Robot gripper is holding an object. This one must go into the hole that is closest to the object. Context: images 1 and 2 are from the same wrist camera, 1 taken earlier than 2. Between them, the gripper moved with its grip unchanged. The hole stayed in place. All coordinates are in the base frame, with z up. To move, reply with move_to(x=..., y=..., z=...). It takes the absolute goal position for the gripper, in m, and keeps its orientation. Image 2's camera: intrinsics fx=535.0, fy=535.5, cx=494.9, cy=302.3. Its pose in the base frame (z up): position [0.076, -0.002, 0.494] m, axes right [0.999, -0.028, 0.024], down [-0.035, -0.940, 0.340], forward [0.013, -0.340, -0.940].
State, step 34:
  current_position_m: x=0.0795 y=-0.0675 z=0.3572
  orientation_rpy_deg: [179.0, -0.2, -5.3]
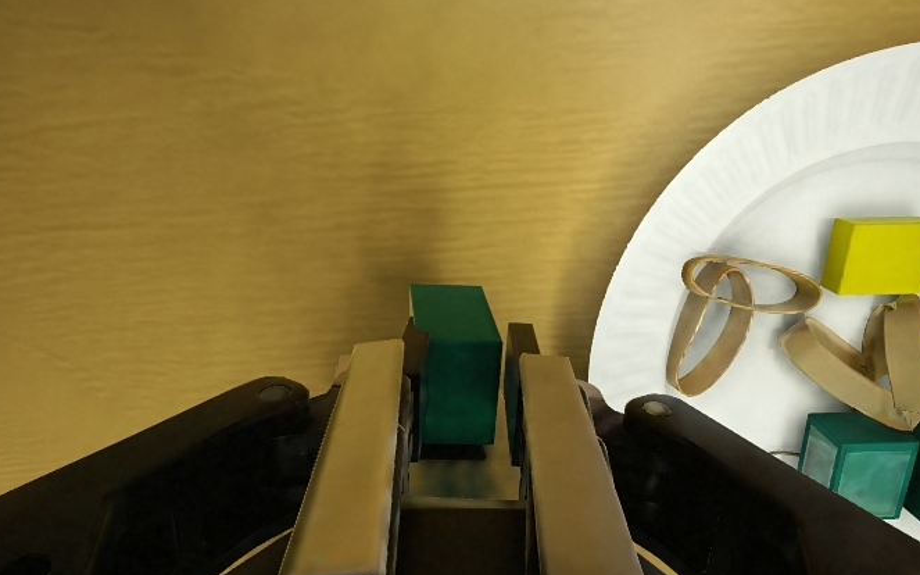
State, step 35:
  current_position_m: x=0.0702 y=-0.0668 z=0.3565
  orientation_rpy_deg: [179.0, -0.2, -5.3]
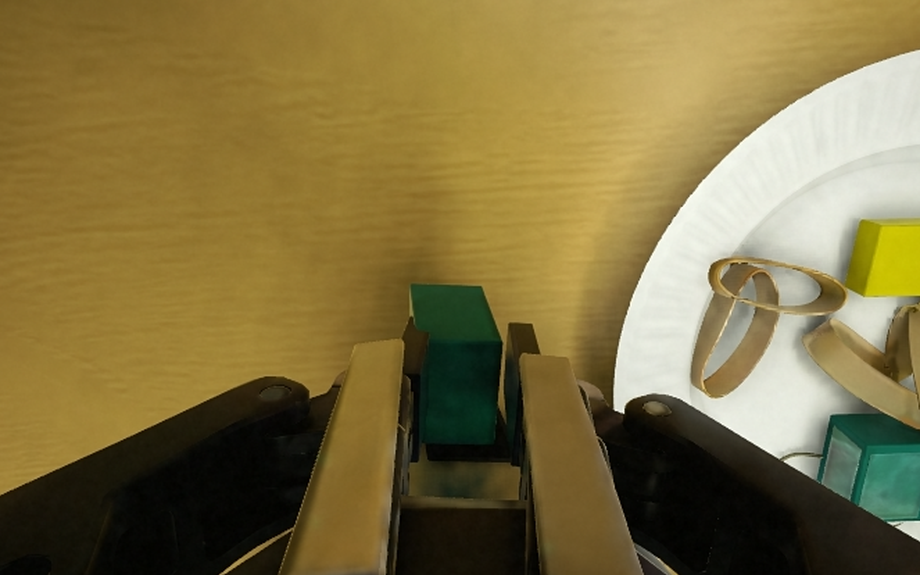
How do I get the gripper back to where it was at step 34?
move_to(x=0.0795, y=-0.0675, z=0.3572)

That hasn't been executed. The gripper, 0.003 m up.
move_to(x=0.0702, y=-0.0668, z=0.3595)

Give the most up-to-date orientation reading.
[179.0, -0.2, -5.3]
